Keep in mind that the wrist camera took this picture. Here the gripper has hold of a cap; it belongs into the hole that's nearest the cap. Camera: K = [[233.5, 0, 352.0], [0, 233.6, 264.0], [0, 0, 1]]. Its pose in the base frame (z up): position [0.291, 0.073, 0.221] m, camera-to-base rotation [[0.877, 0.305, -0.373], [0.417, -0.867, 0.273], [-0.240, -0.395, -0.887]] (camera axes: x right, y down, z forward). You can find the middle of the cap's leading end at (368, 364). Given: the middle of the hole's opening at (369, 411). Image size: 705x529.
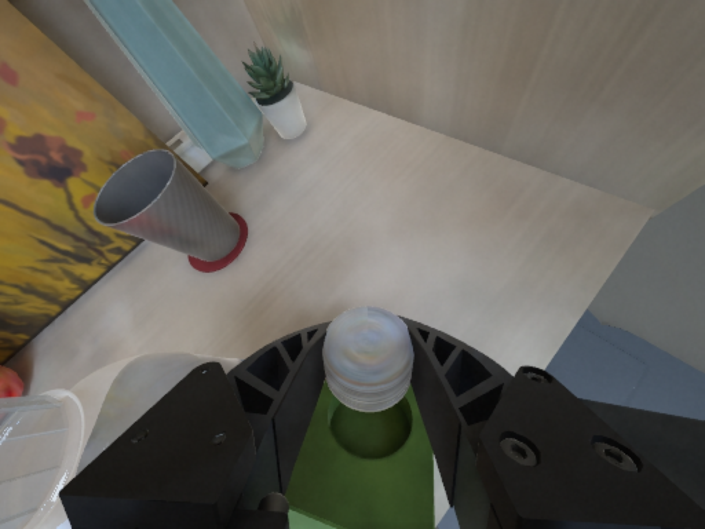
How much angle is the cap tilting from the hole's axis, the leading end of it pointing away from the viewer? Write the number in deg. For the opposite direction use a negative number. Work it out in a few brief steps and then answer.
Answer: If it were straight, the cap would be seen about 45° from end-on
It's seen about 27° from end-on
Its tail end leans 45 - 27 = 18° toward the viewer, so its leading end points away from the viewer
=> 18
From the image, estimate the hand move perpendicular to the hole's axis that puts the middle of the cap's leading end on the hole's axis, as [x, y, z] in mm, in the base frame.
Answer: [0.2, 0.5, -0.5]
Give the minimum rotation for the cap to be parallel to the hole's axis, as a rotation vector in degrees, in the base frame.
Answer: [-16, -7, 3]
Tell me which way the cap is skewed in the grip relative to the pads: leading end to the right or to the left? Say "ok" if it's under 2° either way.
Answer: ok
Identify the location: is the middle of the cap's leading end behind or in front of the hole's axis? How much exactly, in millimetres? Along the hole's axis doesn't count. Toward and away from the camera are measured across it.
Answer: In front, 0.6 mm
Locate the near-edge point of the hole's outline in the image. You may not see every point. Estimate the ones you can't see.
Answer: (370, 459)
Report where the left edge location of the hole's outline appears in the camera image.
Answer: (328, 410)
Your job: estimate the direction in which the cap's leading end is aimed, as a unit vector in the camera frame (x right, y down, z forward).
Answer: [0.05, 0.77, 0.64]
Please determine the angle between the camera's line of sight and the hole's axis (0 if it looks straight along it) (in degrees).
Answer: 36°
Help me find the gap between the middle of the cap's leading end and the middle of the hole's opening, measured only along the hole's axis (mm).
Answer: 33.3 mm
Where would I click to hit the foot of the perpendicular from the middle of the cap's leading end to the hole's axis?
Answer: (368, 363)
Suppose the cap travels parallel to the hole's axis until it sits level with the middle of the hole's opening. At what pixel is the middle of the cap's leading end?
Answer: (368, 412)
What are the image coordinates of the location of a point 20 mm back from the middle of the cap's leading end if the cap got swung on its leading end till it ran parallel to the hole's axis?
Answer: (367, 329)
